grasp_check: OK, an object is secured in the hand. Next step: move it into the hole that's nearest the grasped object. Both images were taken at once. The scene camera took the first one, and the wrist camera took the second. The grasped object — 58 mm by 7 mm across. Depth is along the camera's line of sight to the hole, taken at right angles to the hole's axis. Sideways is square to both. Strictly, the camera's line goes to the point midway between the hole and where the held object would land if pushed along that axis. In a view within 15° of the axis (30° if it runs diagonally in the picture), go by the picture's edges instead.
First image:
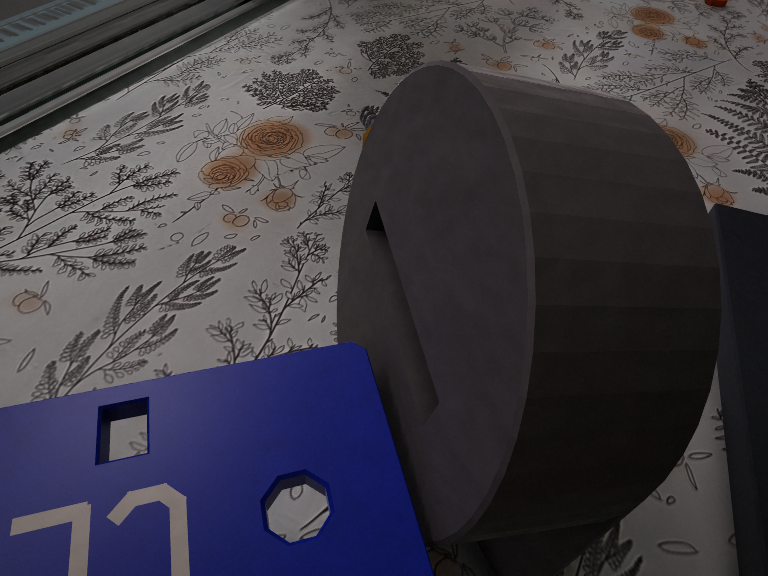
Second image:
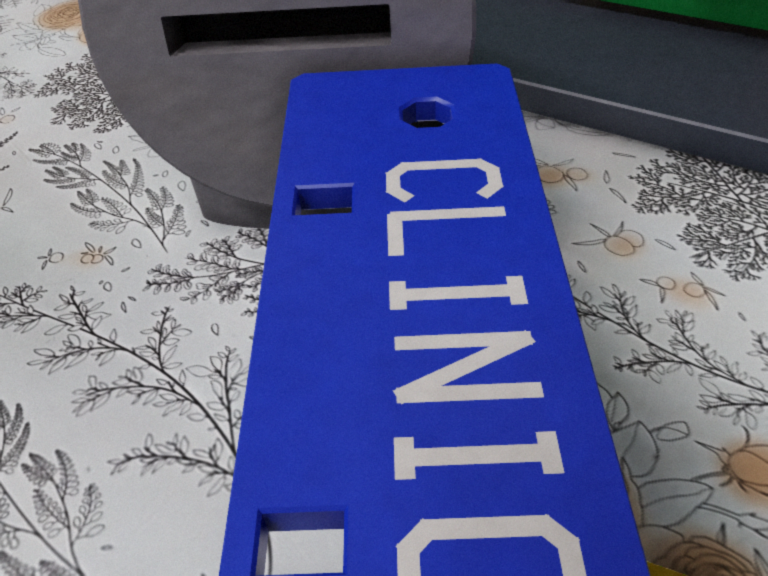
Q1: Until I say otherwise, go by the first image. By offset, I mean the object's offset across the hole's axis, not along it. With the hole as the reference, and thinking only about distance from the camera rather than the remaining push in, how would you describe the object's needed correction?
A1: Further from the camera
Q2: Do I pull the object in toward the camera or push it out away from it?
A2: Push it out away from the camera, 6.2 mm.
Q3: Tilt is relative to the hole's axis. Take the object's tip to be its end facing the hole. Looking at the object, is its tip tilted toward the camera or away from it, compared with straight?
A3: toward
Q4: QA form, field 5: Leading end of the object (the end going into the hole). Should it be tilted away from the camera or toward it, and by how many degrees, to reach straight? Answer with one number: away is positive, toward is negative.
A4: 9°
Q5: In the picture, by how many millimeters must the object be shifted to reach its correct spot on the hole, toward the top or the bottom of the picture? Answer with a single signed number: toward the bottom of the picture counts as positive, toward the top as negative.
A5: -34.9 mm
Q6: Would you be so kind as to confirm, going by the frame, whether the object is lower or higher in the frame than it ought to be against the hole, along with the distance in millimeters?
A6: Lower, 34.9 mm
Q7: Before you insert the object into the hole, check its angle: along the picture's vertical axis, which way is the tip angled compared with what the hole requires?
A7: Up
